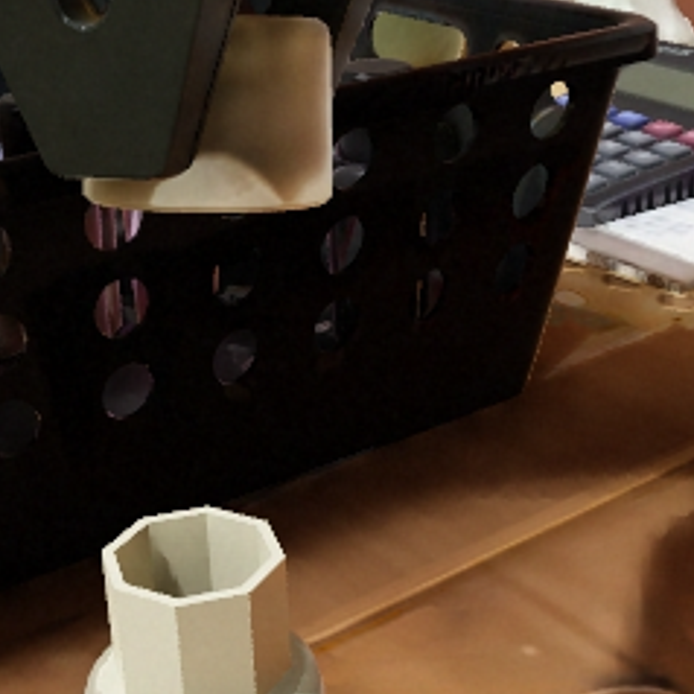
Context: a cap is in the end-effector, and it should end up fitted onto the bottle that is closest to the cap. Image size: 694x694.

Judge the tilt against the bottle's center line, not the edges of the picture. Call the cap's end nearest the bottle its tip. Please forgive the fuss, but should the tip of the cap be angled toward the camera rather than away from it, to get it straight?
No
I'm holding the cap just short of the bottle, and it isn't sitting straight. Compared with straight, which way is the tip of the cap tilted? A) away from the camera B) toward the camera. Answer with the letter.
B
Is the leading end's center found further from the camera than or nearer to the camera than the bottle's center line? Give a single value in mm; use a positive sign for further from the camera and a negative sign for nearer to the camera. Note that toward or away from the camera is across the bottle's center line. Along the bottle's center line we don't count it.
1.5
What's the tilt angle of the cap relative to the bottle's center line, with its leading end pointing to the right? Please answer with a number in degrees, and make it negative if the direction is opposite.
-4
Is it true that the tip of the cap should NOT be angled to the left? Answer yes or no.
yes
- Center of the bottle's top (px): (193, 553)
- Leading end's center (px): (208, 204)
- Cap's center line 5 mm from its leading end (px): (208, 157)
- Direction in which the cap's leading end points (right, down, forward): [0.00, 0.98, 0.20]
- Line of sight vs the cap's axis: 86°
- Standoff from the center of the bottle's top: 43.5 mm
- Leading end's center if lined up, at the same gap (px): (164, 211)
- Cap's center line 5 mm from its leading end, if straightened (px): (205, 159)
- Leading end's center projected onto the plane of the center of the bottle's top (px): (232, 543)
